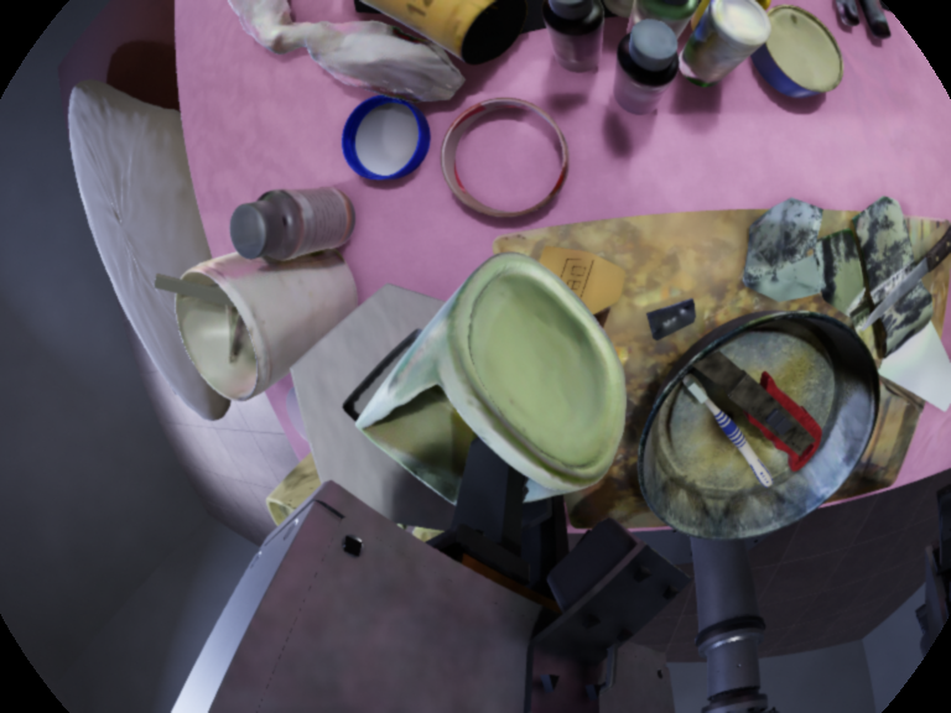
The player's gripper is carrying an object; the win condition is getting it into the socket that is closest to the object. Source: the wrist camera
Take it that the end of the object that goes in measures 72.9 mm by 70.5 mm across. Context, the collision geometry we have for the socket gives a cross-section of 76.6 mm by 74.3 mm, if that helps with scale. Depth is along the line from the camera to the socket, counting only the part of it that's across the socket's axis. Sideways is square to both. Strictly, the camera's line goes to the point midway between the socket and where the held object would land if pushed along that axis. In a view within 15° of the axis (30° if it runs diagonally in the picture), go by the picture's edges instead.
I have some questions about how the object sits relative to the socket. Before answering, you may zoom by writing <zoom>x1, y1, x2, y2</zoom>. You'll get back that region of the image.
<zoom>250, 240, 620, 610</zoom>
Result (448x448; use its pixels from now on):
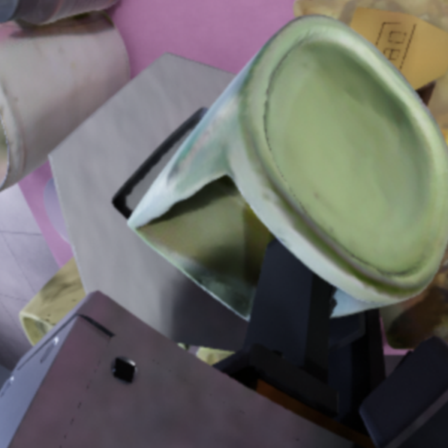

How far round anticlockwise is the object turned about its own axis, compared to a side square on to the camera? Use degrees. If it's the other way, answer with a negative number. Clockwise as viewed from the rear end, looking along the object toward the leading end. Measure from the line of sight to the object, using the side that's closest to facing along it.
27

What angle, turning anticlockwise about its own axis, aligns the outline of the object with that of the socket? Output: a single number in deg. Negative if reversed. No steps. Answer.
-5

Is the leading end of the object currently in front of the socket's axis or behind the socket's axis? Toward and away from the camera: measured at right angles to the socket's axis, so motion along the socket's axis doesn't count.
in front

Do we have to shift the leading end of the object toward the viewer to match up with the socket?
no

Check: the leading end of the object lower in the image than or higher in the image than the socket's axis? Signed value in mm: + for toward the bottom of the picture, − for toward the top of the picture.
10.5

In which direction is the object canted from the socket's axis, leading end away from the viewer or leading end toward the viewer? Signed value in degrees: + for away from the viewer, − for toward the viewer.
-16

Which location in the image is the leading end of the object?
(225, 217)

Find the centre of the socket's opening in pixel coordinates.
(211, 199)

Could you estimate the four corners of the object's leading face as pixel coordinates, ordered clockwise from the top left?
(205, 116), (307, 210), (249, 325), (120, 222)

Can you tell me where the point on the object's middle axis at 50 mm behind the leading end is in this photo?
(296, 182)

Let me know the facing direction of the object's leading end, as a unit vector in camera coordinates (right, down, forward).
[-0.58, 0.37, 0.72]

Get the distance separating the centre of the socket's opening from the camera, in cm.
23.1 cm

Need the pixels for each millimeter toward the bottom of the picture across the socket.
2.0

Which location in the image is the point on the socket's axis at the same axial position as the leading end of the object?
(228, 188)

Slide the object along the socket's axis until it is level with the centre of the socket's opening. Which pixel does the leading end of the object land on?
(208, 225)
